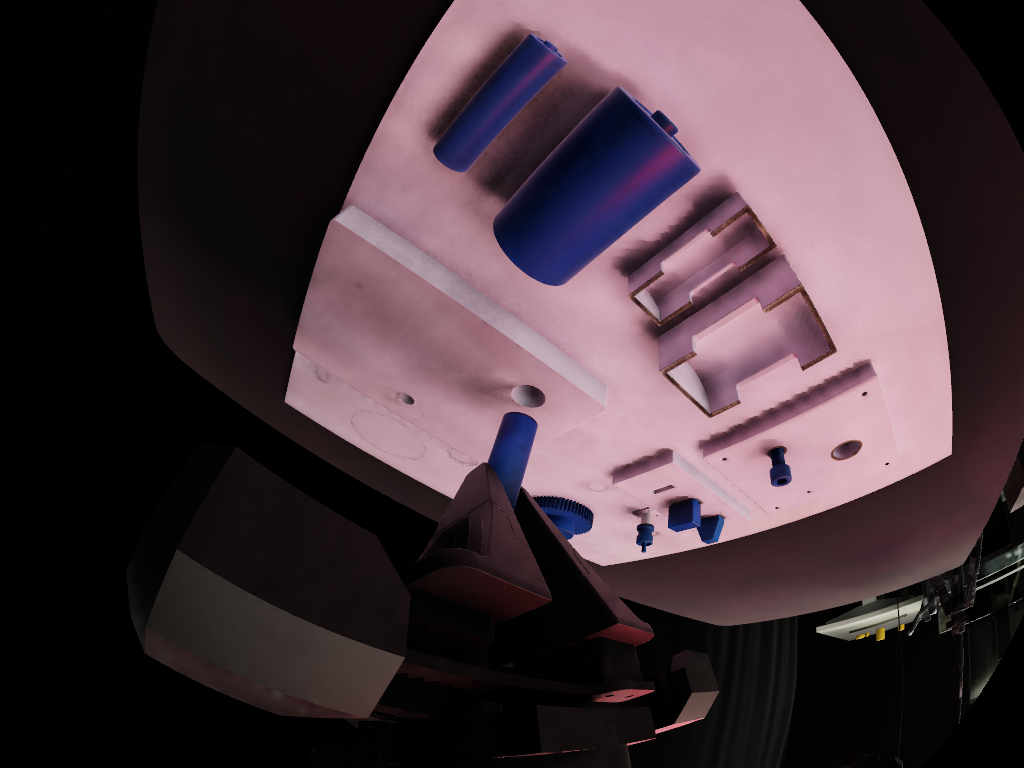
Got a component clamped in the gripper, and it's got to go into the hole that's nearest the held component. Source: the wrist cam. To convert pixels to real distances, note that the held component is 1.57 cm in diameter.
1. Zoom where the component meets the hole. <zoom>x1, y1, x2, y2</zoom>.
<zoom>400, 310, 610, 520</zoom>
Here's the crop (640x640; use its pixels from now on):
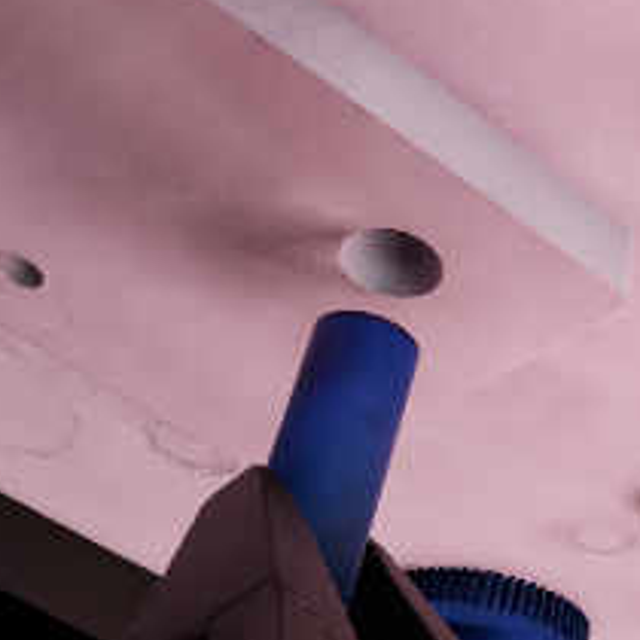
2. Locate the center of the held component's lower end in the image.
(367,339)
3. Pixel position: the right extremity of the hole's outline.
(442,278)
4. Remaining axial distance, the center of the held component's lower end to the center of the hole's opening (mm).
21.8 mm
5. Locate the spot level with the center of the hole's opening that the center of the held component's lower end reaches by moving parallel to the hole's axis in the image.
(397,225)
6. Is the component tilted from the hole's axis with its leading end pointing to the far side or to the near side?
near side
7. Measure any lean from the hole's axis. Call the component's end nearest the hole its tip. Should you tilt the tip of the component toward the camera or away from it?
away
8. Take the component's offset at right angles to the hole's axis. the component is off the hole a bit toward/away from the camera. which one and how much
toward, 9.7 mm
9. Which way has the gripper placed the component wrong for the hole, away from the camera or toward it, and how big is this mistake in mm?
Toward the camera, 9.7 mm.
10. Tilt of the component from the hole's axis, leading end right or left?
right
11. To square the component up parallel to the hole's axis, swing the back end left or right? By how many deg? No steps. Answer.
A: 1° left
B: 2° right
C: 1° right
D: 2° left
B
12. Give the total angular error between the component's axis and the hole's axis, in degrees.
4
